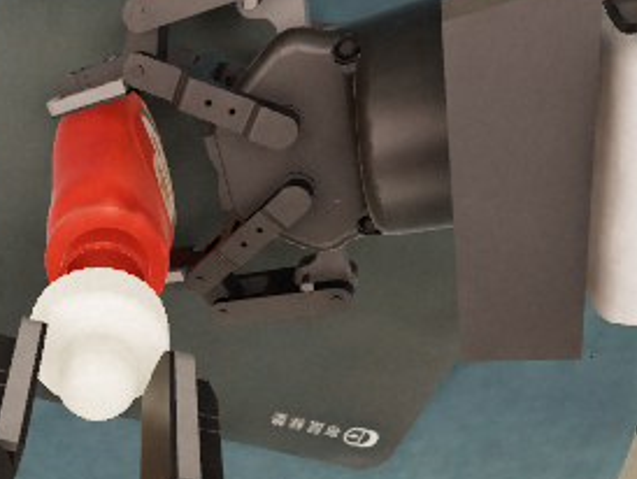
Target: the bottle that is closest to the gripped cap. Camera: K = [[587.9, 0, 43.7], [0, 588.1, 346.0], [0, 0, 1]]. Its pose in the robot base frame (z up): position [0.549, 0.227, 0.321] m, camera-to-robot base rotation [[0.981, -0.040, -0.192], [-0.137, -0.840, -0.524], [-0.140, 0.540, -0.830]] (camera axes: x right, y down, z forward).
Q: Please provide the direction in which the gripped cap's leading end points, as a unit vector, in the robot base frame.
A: [-0.05, 0.04, -1.00]
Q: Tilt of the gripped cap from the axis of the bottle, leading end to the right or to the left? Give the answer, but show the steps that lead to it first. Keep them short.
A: Leading end at (98, 327)
30 mm back along its center line: (96, 395)
If it were straight, that would be at (90, 391)
The difference has a component of 6.6 px to the right
At about 4.13 px/mm, that's 6.6 / 4.13 = 1.6 mm
Its tail end leans asin(1.6 / 30) = 3° that way, so its leading end points to the left
Answer: left
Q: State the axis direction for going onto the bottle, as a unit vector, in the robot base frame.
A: [0.00, 0.00, -1.00]
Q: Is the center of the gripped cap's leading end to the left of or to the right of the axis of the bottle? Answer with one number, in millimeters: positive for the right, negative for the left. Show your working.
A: Leading end at (98, 327), bottle at (103, 285)
Gap along the axis ≈ 26.6 mm
Pushed straight on, it lands at (103, 285)
Its miss has a component of 0.2 px to the right
Scale that way ≈ 3.11 px/mm
Offset = 0.2 / 3.11 = 0.1 mm
Answer: 0.1
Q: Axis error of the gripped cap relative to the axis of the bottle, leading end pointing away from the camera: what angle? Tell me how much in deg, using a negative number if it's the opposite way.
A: -2
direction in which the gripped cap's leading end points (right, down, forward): [0.09, -0.57, 0.81]
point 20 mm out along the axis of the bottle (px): (99, 316)
